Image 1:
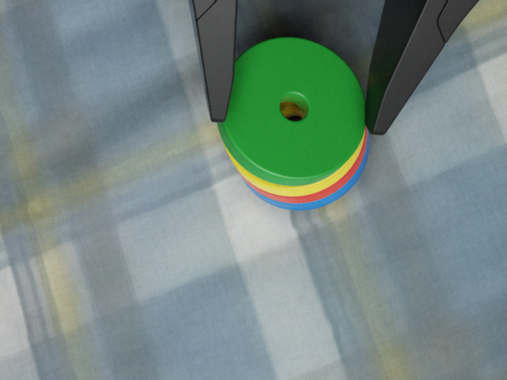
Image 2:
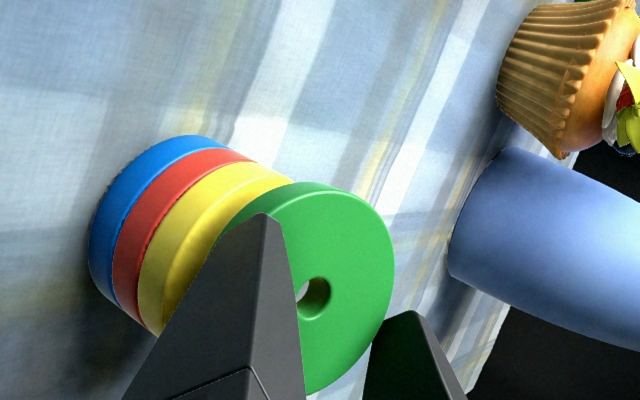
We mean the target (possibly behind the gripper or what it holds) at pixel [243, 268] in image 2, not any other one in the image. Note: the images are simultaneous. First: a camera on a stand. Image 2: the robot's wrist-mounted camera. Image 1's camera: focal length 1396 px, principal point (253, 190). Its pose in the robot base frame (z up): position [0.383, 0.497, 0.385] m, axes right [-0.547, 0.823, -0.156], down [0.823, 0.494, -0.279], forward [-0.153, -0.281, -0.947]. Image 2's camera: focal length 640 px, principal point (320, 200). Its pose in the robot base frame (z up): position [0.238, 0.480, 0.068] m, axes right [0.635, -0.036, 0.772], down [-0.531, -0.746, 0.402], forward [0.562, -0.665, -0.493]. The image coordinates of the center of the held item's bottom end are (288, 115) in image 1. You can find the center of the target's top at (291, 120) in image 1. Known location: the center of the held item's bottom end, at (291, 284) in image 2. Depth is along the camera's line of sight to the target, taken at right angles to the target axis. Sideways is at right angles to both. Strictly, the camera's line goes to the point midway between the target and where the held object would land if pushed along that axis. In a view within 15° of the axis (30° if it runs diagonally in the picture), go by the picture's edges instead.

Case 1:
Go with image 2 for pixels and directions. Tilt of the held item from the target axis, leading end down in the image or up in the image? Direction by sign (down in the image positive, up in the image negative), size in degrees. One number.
0
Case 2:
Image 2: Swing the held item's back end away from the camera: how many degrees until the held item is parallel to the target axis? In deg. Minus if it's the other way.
21
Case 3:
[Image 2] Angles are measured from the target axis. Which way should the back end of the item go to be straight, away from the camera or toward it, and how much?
Away from the camera, 21 degrees.
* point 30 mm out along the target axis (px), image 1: (277, 85)
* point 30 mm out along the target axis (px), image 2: (356, 341)
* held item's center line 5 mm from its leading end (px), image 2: (305, 293)
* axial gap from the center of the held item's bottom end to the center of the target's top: 12.2 mm
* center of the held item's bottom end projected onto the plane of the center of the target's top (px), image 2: (248, 257)
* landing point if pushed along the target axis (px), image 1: (293, 128)
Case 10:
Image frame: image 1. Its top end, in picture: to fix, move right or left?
left
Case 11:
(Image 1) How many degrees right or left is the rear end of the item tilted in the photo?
19° right.
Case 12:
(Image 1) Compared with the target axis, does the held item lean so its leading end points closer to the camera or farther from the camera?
farther
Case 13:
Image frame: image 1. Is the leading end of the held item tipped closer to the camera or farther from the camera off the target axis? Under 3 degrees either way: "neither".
farther
